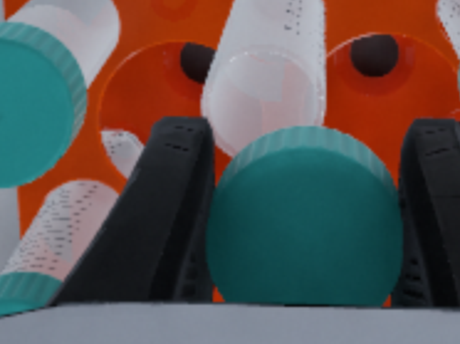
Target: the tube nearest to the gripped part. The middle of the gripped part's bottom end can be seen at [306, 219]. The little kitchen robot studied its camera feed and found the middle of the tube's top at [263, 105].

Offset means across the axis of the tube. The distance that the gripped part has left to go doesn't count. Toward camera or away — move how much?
3.9 mm toward the camera.
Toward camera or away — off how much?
3.9 mm away from the camera.
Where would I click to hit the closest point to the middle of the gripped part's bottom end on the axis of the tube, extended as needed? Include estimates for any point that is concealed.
[250, 180]
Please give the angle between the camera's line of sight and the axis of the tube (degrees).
14.5°
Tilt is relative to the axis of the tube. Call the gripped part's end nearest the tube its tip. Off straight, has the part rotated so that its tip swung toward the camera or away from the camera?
Away from the camera
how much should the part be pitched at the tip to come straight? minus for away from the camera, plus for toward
+3.4°
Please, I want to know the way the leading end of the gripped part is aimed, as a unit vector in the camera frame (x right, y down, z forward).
[0.00, -0.10, 1.00]
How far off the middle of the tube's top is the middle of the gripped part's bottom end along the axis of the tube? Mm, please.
Unclear when looking along the axis: about 24 to 44 mm. A look from the side would settle it.
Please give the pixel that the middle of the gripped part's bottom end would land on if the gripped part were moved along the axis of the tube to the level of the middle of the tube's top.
[309, 138]
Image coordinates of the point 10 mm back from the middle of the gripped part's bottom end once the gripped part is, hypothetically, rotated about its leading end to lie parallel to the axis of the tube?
[305, 250]
